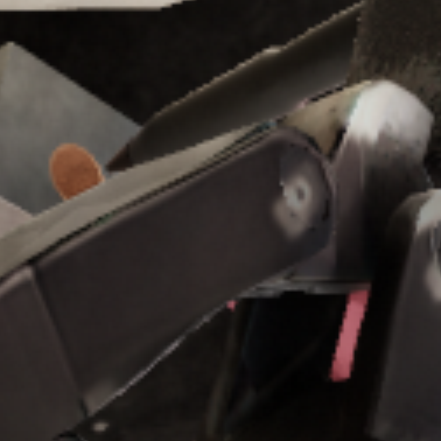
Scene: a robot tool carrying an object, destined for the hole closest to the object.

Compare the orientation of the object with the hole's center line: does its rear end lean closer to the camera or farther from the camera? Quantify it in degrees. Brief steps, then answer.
Leading end at (110, 168)
50 mm back along its center line: (288, 77)
If it were straight, that would be at (307, 61)
The difference has a component of 21.9 px closer to the camera
At about 3.25 px/mm, that's 21.9 / 3.25 = 6.7 mm
Its rear end leans asin(6.7 / 50) = 8° that way, so its leading end points farther from the camera
=> 8 degrees closer
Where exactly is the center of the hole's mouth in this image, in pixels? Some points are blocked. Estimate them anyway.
(77, 175)
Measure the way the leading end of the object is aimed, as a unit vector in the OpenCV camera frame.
[-0.63, 0.36, 0.68]
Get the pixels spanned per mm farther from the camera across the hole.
3.6
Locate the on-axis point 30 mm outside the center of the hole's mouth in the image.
(182, 117)
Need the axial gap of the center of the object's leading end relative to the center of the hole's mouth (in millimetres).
8.4
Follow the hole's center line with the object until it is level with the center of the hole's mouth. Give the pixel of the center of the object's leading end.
(82, 183)
